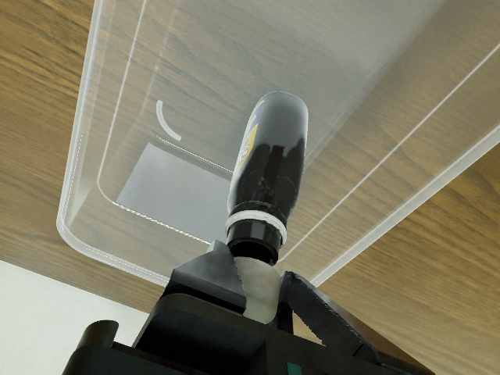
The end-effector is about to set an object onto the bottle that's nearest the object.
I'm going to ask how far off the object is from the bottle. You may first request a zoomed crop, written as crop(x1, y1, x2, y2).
crop(190, 210, 300, 320)
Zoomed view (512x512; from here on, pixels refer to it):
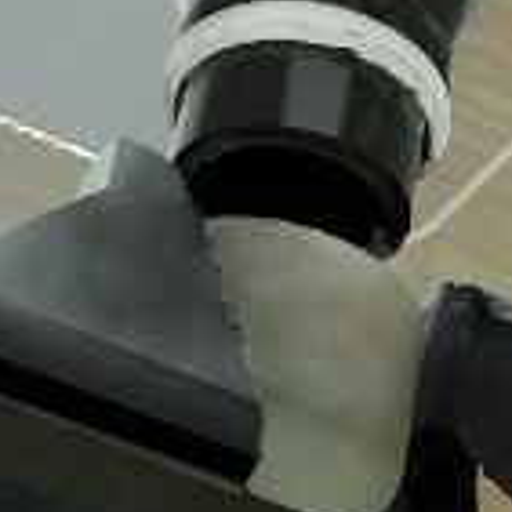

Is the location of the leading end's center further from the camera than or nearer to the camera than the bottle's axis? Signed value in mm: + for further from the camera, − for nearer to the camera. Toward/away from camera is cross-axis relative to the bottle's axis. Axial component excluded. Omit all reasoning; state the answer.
2.9

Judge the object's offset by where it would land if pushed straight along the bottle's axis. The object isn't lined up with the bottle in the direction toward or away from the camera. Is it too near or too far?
Too far

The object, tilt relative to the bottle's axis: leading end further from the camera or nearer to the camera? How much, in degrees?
0°

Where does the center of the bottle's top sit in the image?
[286, 210]

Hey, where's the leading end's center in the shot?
[268, 311]

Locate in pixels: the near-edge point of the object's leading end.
[285, 219]

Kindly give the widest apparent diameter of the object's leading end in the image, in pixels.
316 px

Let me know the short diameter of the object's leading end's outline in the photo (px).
176 px

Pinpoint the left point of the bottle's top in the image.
[161, 186]

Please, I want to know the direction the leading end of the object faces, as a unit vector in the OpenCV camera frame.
[0.16, -0.68, 0.72]

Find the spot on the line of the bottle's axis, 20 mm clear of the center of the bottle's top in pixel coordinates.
[252, 392]

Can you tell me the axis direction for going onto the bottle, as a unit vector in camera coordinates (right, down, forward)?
[0.15, -0.68, 0.71]

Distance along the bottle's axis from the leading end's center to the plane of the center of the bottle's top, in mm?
9.6 mm

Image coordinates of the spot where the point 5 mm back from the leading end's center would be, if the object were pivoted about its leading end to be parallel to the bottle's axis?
[260, 357]

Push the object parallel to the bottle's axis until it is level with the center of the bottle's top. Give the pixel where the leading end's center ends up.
[283, 228]
